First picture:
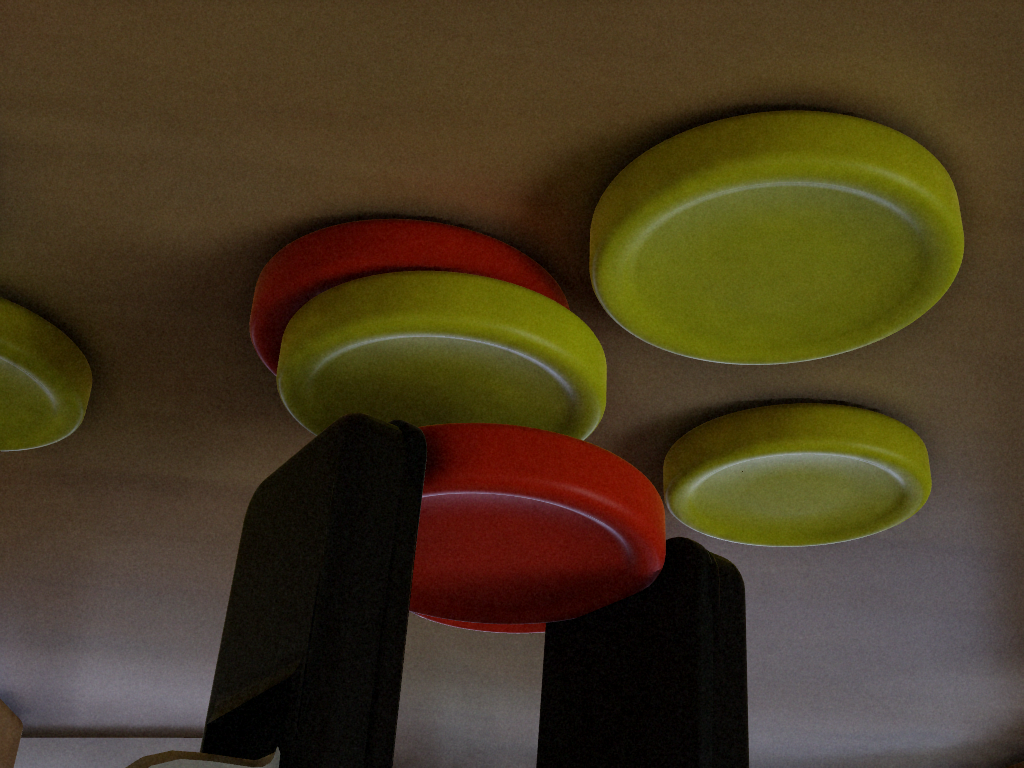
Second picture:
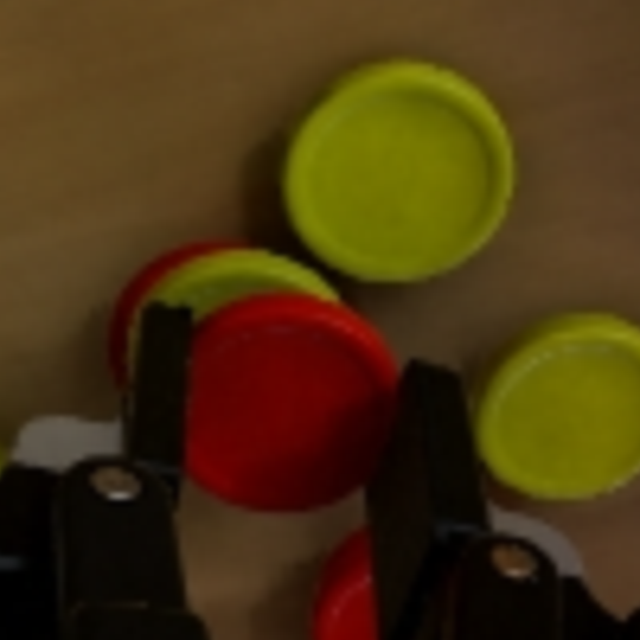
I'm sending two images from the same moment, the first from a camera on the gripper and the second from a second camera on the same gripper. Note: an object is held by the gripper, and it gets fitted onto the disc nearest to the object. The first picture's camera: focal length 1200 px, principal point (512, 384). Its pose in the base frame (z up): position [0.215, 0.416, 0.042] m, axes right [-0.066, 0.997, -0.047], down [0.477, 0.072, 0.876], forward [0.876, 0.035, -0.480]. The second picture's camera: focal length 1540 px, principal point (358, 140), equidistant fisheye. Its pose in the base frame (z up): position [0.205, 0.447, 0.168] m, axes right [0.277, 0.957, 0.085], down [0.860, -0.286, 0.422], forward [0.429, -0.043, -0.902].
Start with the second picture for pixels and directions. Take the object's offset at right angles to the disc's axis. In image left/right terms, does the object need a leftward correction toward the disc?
Yes
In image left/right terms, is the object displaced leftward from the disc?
No
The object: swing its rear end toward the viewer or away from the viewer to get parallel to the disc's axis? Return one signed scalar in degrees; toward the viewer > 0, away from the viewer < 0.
-3
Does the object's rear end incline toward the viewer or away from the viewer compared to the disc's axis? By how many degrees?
3° toward
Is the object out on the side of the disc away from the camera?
No
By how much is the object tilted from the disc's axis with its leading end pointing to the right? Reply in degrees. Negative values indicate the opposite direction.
2
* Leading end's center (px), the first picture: (491, 505)
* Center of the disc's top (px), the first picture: (441, 408)
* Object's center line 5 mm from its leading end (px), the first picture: (488, 555)
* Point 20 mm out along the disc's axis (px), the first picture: (424, 608)
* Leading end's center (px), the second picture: (280, 395)
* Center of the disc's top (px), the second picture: (241, 367)
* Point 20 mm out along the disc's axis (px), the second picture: (244, 453)
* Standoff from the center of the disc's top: 10.0 mm
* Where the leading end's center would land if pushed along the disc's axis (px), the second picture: (277, 354)
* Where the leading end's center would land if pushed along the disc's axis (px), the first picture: (497, 410)
